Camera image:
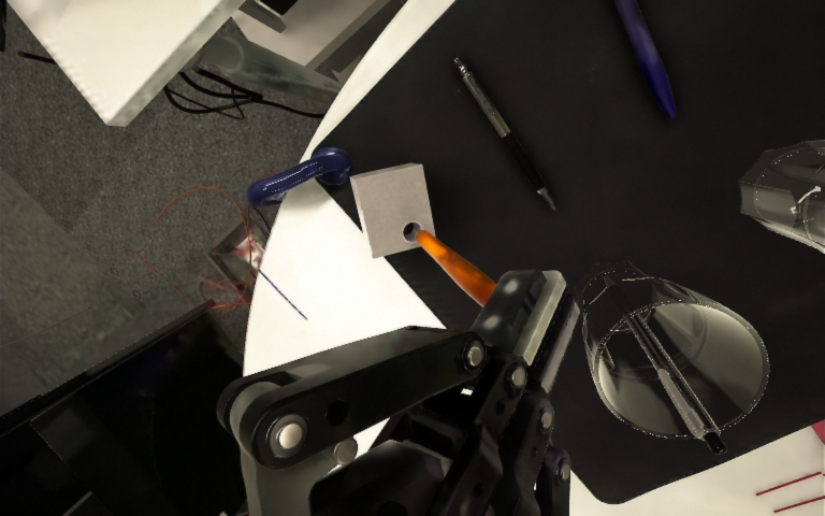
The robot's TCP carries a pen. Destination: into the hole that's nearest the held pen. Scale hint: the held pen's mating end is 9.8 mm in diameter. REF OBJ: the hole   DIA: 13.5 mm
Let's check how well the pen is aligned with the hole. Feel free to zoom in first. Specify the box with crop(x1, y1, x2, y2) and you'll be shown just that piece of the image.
crop(360, 160, 470, 270)
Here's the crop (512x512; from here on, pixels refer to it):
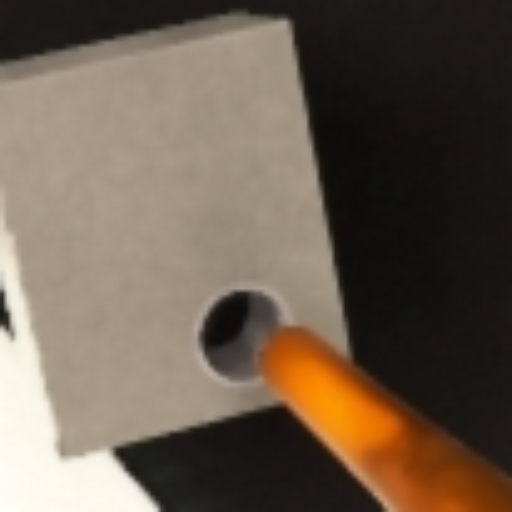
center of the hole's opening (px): (244, 335)
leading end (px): (256, 328)
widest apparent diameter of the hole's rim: 91 px
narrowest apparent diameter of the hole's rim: 86 px
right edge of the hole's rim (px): (288, 333)
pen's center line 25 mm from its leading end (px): (309, 375)
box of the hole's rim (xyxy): [200, 290, 288, 380]
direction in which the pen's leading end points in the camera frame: [-0.28, -0.31, 0.91]
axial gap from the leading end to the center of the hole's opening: 3.0 mm
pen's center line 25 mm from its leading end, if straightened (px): (301, 363)
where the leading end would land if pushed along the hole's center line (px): (251, 325)
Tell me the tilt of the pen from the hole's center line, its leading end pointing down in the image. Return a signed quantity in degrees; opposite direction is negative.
-4
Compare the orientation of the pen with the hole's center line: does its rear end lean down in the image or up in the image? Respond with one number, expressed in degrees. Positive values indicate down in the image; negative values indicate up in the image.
4
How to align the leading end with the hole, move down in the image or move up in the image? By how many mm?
1.6 mm down
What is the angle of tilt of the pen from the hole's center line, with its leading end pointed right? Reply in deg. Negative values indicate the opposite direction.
-2
